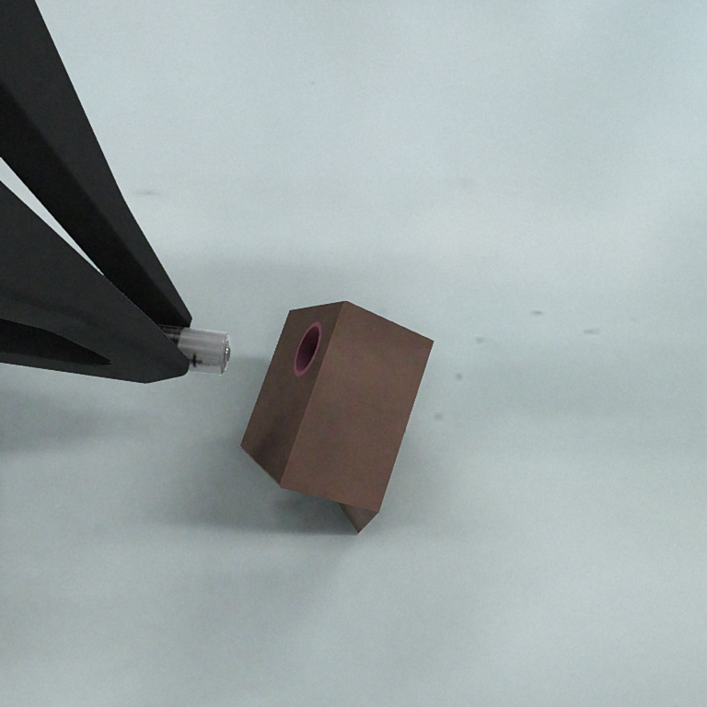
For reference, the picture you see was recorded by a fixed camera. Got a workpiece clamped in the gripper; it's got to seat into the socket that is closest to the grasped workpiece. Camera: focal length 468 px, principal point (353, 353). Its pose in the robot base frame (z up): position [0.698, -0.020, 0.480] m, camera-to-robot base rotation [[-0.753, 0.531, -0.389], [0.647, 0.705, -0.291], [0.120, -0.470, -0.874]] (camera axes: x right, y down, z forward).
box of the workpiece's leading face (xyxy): [224, 333, 233, 375]
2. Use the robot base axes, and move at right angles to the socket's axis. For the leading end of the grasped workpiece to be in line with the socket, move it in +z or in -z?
+z
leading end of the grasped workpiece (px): (229, 354)
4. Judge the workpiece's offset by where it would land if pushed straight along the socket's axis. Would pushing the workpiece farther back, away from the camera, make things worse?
No
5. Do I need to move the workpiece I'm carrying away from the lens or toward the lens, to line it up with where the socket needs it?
I need to move it away from the lens.
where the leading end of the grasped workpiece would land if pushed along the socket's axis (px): (297, 378)
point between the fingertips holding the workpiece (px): (171, 351)
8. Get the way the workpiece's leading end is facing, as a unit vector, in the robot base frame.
[-0.72, 0.69, -0.03]
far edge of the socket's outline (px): (299, 346)
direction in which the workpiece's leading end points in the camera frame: [0.99, 0.12, 0.10]
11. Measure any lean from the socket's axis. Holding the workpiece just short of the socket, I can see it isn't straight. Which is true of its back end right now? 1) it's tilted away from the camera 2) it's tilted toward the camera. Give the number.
1
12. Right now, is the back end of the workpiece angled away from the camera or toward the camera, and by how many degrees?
Away from the camera, 19 degrees
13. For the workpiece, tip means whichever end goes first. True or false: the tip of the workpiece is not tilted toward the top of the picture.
False
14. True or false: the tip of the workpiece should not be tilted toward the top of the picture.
True
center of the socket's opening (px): (307, 348)
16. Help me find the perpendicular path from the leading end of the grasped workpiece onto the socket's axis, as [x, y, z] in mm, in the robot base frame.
[-6.4, -4.4, 2.4]
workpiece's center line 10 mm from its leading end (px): (186, 349)
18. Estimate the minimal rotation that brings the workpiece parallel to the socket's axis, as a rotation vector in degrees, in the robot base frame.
[-16, -17, -3]
